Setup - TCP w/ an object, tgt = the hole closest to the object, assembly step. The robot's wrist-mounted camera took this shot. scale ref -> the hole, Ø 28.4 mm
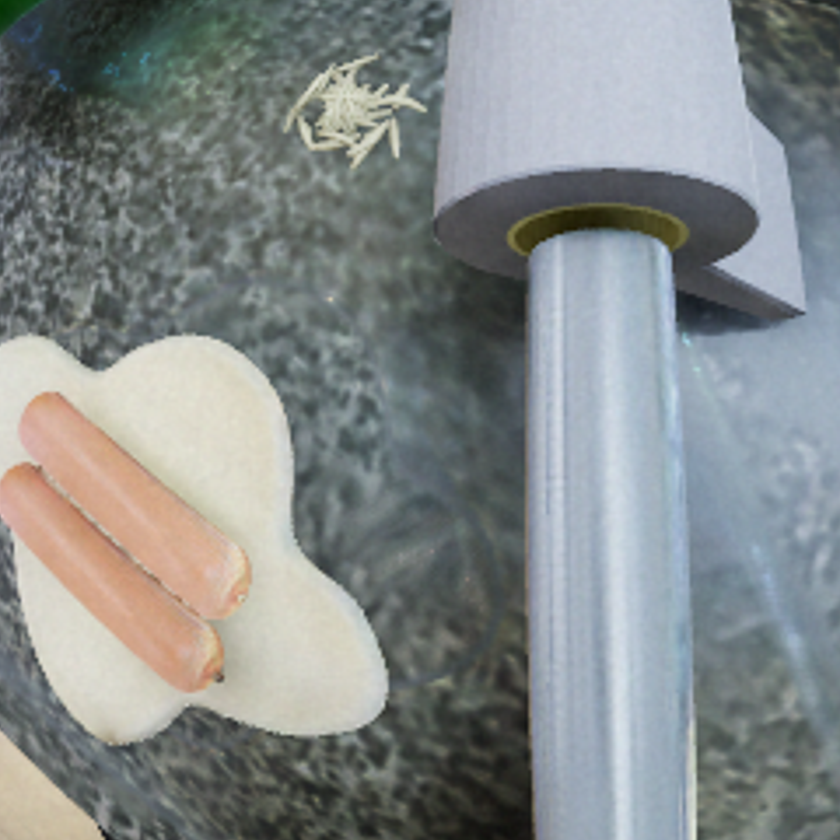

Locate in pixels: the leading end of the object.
(599, 258)
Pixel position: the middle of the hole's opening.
(597, 239)
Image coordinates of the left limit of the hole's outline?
(514, 241)
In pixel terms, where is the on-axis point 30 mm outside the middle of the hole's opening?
(602, 415)
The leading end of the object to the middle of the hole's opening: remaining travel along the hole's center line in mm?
4.7 mm
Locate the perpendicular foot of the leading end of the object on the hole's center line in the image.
(598, 265)
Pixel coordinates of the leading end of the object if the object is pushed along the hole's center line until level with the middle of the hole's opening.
(598, 232)
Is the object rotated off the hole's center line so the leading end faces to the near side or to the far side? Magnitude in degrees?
Far side, 5°
